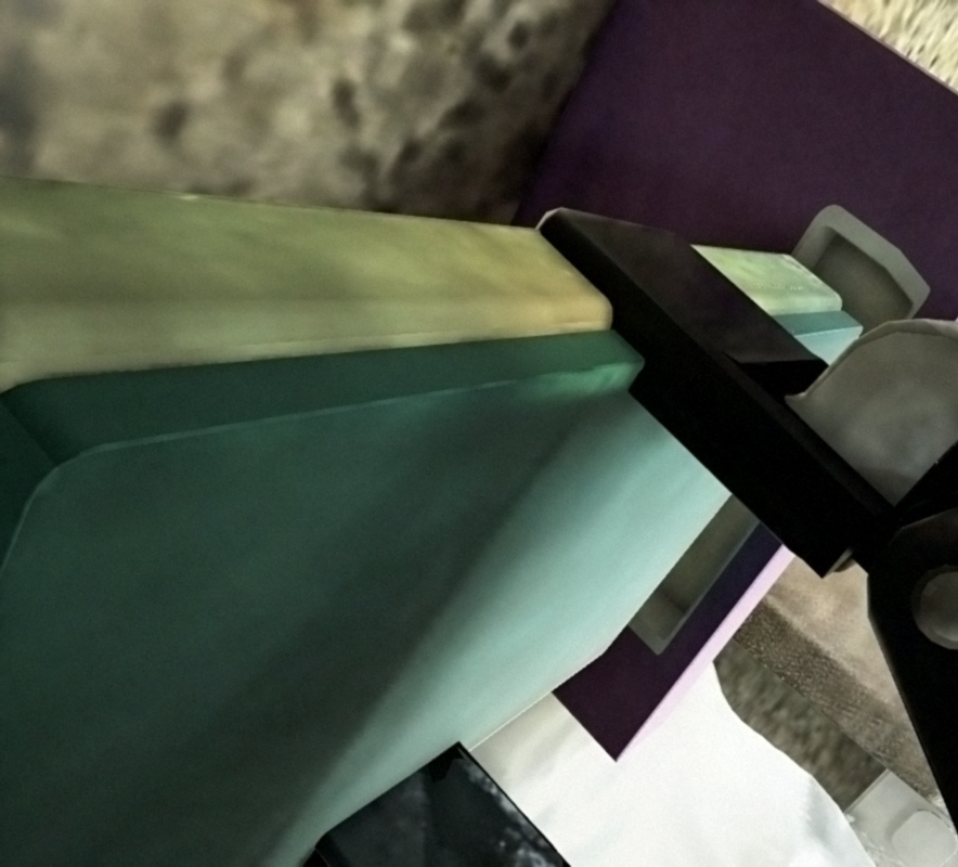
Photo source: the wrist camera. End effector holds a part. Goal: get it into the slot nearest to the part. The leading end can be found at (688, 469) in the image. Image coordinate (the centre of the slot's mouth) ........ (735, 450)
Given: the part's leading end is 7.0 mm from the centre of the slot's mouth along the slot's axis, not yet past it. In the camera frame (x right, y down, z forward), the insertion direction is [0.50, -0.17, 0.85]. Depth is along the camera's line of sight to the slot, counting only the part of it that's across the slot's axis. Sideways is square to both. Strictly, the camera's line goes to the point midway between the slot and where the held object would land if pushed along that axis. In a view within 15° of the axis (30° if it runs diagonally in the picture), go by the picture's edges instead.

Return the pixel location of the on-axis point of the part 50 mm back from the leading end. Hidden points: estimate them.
(507, 548)

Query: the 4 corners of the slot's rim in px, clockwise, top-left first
(820, 218), (921, 295), (664, 642), (592, 569)

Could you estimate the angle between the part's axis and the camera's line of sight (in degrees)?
27°

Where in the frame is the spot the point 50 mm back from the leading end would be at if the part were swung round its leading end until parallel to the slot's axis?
(471, 558)

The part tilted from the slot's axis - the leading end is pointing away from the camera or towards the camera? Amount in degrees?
away, 7°

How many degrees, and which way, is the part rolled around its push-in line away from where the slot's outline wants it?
2° clockwise.

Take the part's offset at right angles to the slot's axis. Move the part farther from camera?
No

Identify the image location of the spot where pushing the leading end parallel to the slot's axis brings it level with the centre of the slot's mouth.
(709, 460)

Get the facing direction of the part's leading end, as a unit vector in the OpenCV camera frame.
[0.41, -0.14, 0.90]

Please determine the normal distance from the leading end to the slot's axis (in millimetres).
5 mm
